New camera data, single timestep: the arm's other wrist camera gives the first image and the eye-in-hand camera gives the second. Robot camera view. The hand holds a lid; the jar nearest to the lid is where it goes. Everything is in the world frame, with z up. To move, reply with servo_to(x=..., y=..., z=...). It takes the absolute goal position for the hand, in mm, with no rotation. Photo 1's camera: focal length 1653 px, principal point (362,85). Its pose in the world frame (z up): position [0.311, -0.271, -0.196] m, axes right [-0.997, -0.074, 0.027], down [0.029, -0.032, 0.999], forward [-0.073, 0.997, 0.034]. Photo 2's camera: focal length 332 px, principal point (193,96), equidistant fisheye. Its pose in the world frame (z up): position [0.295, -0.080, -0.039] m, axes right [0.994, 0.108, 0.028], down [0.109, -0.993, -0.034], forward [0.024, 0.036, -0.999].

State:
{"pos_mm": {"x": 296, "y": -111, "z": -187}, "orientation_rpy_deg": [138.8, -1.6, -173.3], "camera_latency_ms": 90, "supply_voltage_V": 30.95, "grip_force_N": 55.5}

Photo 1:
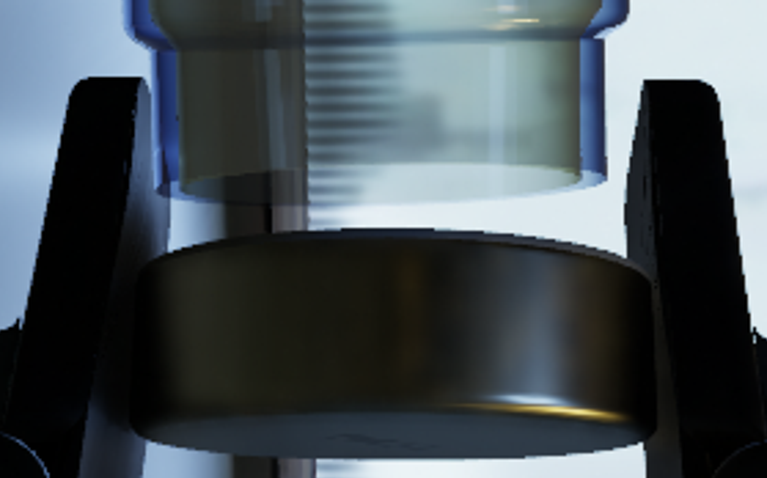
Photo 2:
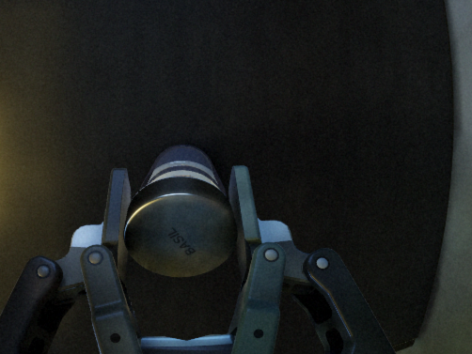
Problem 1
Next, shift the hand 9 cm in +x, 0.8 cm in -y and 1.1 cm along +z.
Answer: servo_to(x=386, y=-119, z=-176)
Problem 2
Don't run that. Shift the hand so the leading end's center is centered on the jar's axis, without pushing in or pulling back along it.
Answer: servo_to(x=297, y=-111, z=-187)
